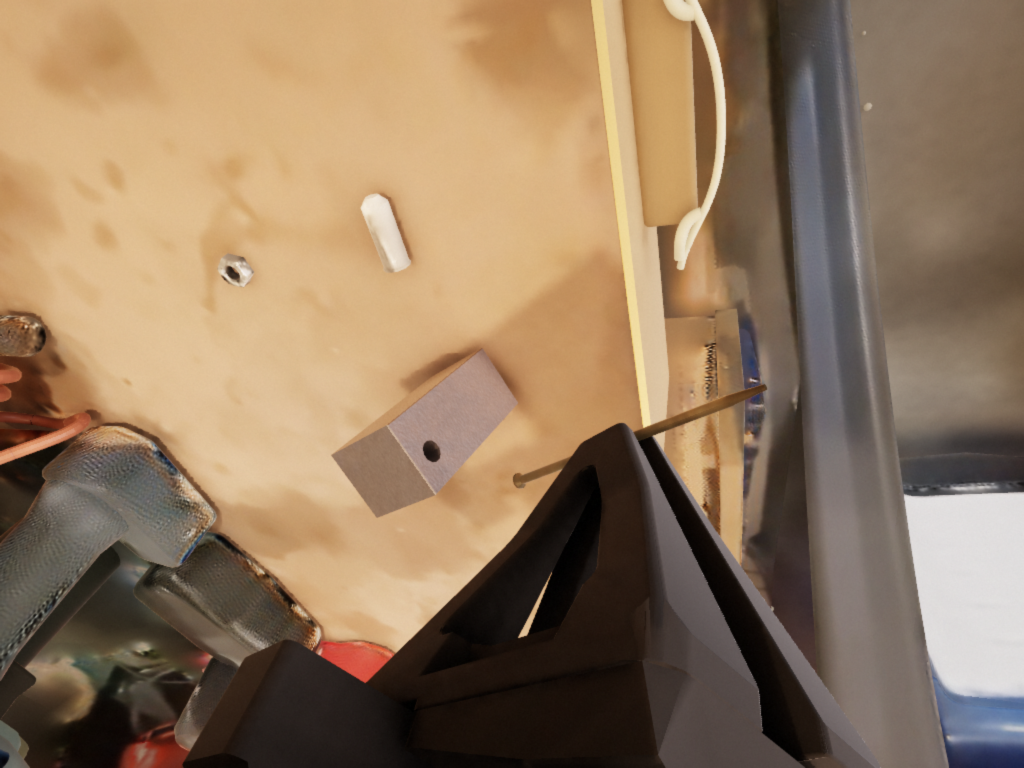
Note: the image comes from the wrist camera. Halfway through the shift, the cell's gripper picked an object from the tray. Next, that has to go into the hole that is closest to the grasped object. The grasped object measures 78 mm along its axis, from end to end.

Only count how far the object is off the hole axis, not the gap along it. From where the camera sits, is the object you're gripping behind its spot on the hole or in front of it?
Behind
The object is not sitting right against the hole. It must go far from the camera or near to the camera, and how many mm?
Near to the camera, by 6.6 mm.
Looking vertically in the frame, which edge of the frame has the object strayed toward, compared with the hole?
The bottom edge
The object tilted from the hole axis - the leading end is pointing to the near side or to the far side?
far side
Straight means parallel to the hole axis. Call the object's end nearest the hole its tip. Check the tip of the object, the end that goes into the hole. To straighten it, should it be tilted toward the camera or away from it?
Toward the camera
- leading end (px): (517, 481)
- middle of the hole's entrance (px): (431, 451)
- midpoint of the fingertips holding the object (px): (616, 439)
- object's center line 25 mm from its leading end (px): (578, 458)
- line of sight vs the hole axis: 44.9 degrees
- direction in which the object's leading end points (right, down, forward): [-0.64, 0.36, 0.68]
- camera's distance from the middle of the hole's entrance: 17.9 cm
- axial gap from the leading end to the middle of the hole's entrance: 22.0 mm
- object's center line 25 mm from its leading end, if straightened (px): (585, 456)
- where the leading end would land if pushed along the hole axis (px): (466, 500)
